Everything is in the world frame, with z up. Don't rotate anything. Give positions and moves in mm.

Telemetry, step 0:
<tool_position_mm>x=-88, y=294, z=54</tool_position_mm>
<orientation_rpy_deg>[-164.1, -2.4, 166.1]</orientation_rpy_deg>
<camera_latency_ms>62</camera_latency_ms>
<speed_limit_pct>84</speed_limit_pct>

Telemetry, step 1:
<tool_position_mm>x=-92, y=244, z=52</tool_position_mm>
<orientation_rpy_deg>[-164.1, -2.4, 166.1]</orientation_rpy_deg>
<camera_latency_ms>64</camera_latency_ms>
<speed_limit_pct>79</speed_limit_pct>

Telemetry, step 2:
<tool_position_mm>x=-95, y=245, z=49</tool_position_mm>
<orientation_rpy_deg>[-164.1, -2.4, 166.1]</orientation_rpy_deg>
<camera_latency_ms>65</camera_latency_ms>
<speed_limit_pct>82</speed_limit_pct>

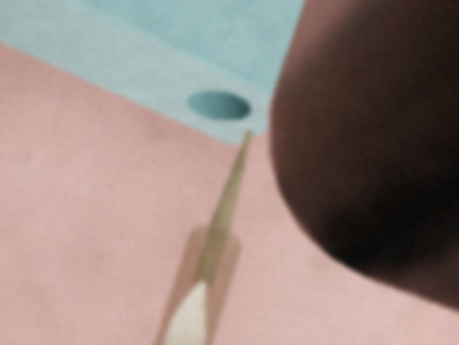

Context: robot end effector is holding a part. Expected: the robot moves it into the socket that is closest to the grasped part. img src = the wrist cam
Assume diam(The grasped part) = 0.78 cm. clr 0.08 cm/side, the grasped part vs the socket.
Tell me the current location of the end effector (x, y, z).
x=-95, y=245, z=49

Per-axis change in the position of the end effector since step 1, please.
x=-3, y=1, z=-3
